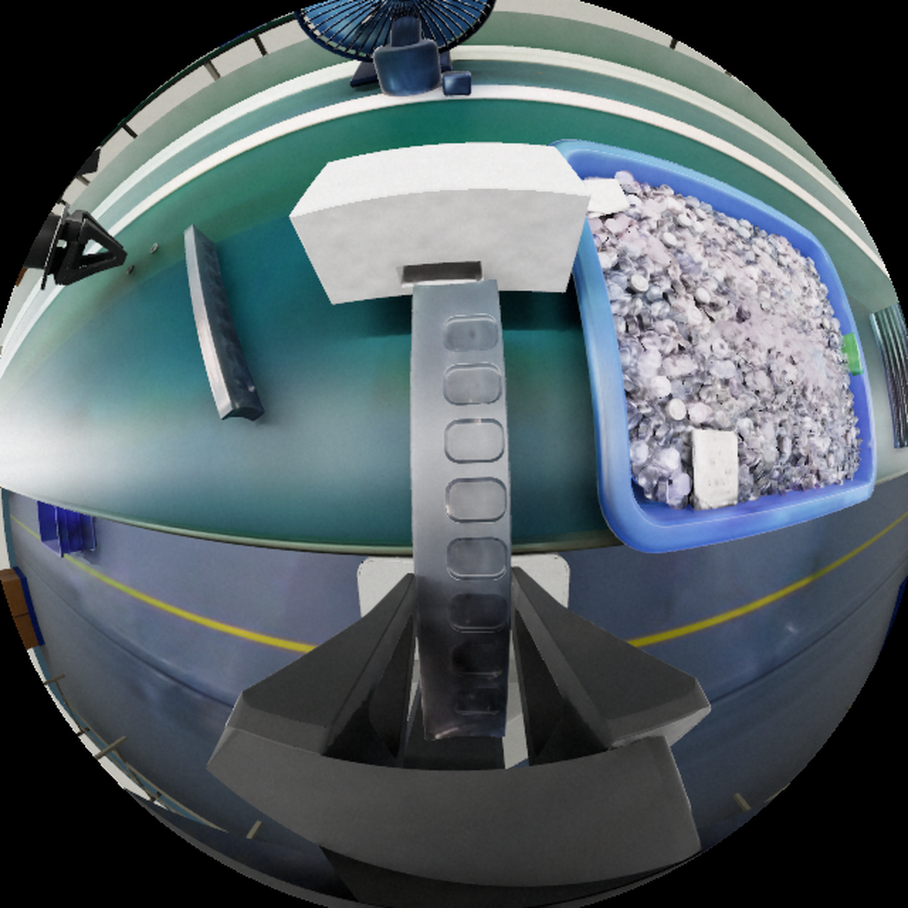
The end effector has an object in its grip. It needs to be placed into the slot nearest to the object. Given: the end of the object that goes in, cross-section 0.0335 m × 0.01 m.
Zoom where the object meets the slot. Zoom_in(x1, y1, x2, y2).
zoom_in(310, 150, 740, 580)
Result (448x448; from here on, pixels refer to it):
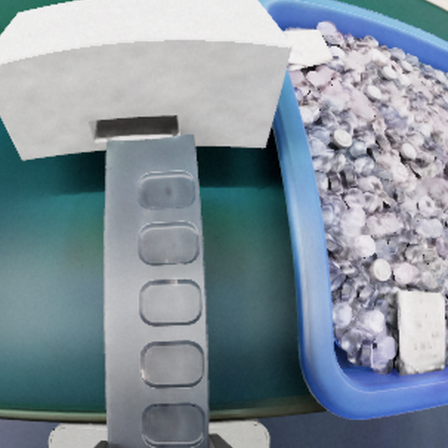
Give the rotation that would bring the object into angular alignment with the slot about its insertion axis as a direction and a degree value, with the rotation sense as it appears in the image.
clockwise 4 deg
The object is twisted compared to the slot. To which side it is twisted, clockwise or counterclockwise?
Counterclockwise
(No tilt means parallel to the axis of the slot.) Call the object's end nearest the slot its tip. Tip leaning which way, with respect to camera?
Toward the camera.
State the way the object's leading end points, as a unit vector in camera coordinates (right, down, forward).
[-0.02, -0.99, 0.10]
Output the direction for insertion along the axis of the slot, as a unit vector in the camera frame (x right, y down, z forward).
[-0.01, -0.95, 0.32]
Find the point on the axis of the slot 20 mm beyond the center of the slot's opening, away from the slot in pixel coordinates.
(134, 162)
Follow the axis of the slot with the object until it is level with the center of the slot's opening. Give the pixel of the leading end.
(151, 132)
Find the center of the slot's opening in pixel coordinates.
(135, 128)
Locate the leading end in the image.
(151, 142)
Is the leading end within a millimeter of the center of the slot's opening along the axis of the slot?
No
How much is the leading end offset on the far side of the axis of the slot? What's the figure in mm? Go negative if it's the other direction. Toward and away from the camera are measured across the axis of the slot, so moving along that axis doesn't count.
1.8
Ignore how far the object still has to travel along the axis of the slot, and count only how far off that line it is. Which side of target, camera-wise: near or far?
Far.
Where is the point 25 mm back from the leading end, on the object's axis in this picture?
(153, 198)
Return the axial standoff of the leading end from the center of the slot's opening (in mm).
6.8 mm
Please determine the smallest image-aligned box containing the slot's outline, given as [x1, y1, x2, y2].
[88, 115, 180, 143]
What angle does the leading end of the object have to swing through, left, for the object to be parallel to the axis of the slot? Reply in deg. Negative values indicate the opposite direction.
-1
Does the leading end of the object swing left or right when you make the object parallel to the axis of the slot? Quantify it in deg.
Right, 1 degree
